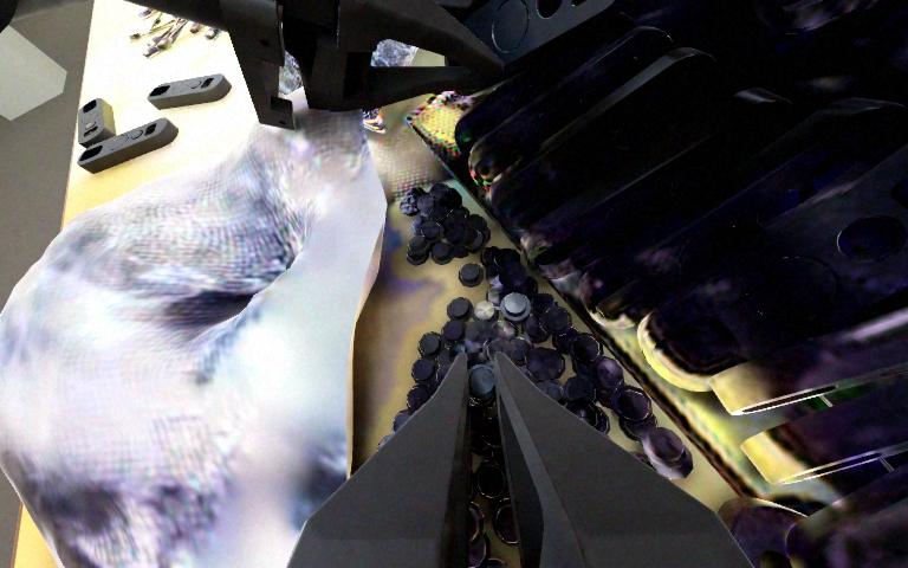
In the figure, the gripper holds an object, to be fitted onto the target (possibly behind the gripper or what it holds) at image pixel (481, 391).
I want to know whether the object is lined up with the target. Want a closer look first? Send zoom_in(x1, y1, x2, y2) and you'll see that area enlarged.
zoom_in(430, 320, 550, 440)
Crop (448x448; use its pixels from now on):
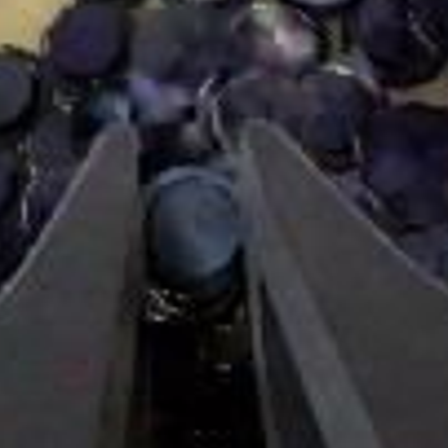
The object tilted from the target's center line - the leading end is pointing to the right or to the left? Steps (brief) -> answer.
Leading end at (192, 231)
10 mm back along its center line: (195, 223)
If it were straight, that would be at (178, 215)
The difference has a component of 16.3 px to the right
At about 10.47 px/mm, that's 16.3 / 10.47 = 1.6 mm
Its rear end leans asin(1.6 / 10) = 9° that way, so its leading end points to the left
=> Left
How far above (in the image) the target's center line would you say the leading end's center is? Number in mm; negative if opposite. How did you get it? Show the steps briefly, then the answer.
Leading end at (192, 231), target at (190, 266)
Gap along the axis ≈ 6.0 mm
Pushed straight on, it lands at (199, 240)
Its miss has a component of 25.8 px toward the top of the picture
Scale that way ≈ 9.69 px/mm
Offset = 25.8 / 9.69 = 2.7 mm
=> 2.7
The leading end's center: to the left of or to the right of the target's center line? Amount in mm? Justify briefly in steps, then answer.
Leading end at (192, 231), target at (190, 266)
Gap along the axis ≈ 6.0 mm
Pushed straight on, it lands at (199, 240)
Its miss has a component of 9.6 px to the right
Scale that way ≈ 9.31 px/mm
Offset = 9.6 / 9.31 = 1.0 mm
=> Right, 1.0 mm
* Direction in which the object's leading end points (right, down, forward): [0.05, 0.38, 0.92]
